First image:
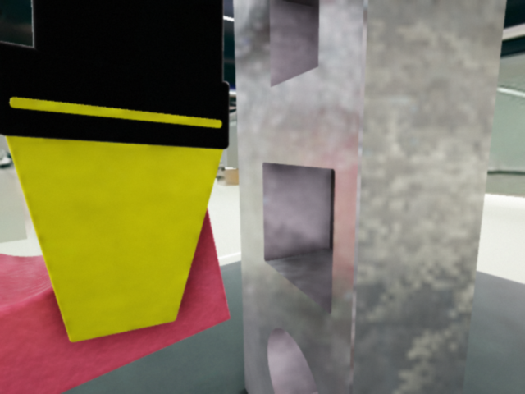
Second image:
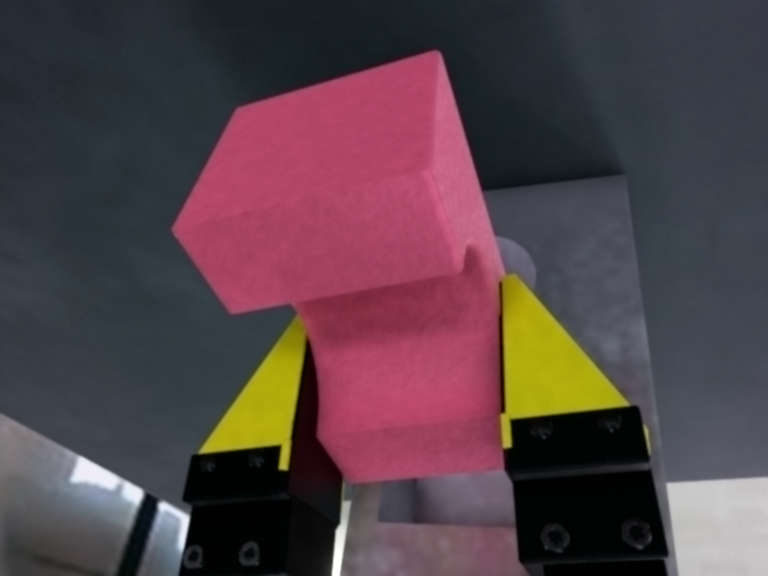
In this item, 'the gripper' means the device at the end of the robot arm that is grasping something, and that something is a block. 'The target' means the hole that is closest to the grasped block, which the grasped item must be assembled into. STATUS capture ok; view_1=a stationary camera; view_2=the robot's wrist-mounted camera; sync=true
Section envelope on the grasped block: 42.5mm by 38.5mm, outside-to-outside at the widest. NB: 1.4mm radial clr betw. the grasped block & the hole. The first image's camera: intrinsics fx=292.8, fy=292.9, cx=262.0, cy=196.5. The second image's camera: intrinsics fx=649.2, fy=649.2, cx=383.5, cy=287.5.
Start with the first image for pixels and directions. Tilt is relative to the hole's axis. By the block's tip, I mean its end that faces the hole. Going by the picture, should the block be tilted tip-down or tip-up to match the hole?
tip-down
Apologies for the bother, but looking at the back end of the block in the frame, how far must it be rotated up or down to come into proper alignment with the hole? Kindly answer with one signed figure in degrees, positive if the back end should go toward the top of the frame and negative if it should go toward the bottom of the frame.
+8°
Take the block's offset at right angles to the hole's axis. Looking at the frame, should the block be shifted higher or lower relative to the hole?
Lower
